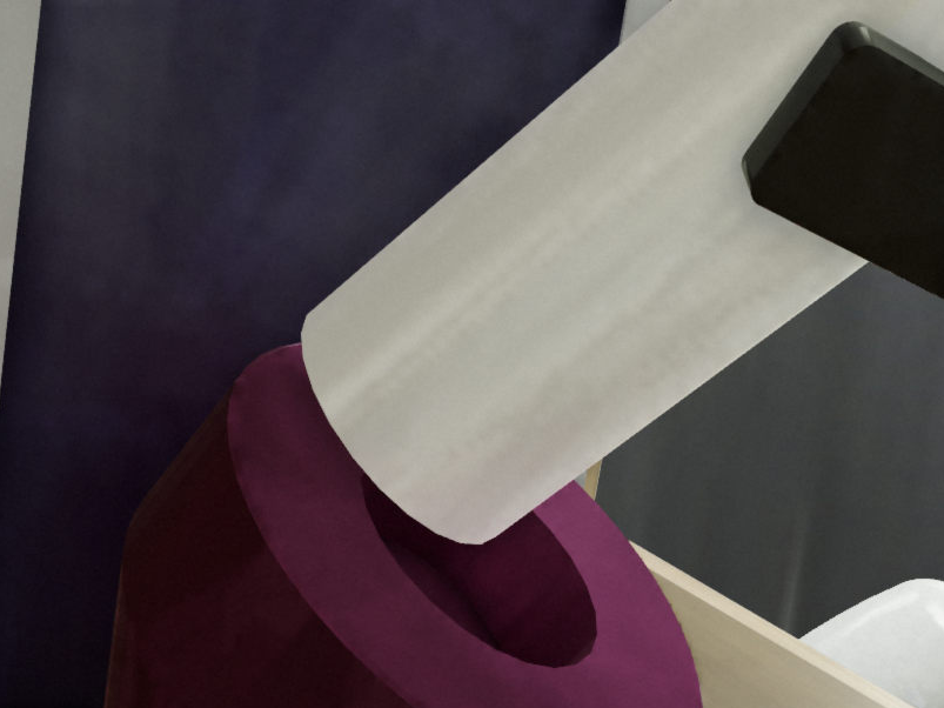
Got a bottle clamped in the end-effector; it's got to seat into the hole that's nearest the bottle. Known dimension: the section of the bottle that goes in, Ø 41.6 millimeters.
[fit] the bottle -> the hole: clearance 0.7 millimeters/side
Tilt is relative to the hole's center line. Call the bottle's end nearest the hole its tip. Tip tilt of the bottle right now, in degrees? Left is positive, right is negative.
+10°
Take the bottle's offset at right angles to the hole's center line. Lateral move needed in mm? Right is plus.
20.3 mm
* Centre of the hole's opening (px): (482, 548)
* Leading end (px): (404, 422)
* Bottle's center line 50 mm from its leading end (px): (677, 206)
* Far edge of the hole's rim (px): (520, 497)
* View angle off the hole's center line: 63°
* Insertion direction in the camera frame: [-0.61, 0.68, 0.40]
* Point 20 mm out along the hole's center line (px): (569, 454)
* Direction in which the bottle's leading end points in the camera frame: [-0.74, 0.56, 0.37]
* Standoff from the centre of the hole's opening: 6.3 mm
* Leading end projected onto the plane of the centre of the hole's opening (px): (379, 452)
